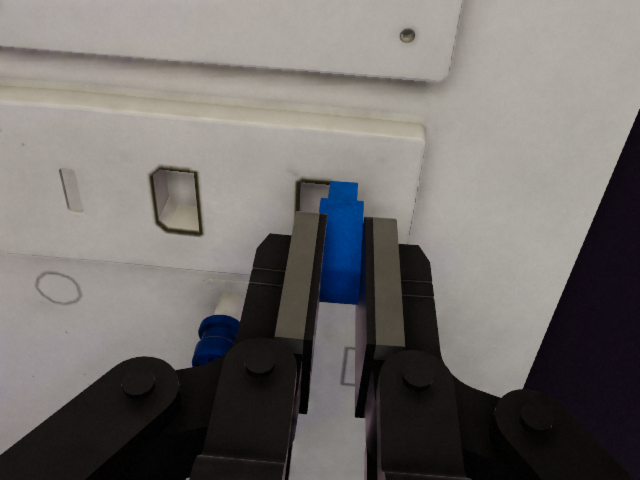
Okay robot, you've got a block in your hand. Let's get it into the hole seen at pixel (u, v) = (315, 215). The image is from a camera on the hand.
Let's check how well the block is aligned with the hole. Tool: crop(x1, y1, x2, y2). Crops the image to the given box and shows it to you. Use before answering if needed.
crop(140, 0, 460, 320)
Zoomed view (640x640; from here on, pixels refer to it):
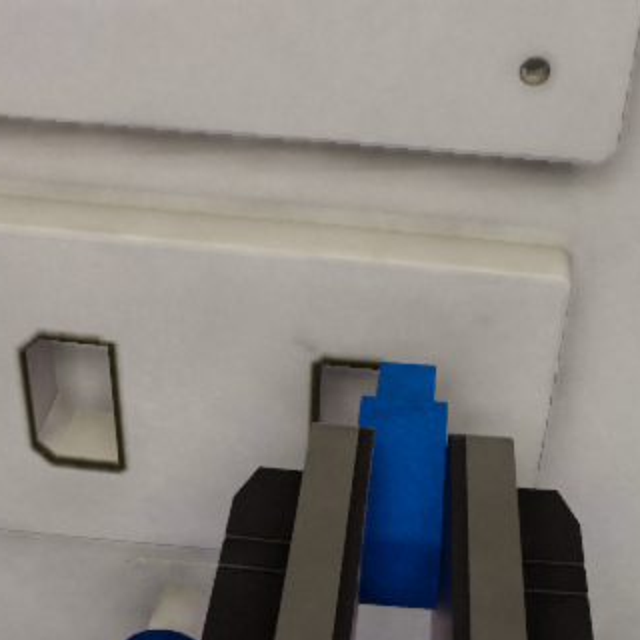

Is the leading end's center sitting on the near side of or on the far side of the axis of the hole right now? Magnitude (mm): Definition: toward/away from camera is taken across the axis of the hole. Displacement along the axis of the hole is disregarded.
12 mm to the near side

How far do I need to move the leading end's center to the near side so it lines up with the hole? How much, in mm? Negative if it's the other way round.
-12

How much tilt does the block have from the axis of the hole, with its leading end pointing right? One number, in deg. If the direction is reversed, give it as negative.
0

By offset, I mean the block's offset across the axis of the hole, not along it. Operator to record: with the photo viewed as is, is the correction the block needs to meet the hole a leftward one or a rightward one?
Leftward

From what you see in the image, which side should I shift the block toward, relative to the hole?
The left
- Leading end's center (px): x=406, y=424
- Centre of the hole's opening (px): x=350, y=430
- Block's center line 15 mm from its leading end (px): x=400, y=507
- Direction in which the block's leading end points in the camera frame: [0.07, -0.64, 0.76]
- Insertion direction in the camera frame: [0.07, -0.65, 0.76]
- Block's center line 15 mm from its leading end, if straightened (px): x=400, y=507
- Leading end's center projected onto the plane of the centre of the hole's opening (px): x=410, y=361
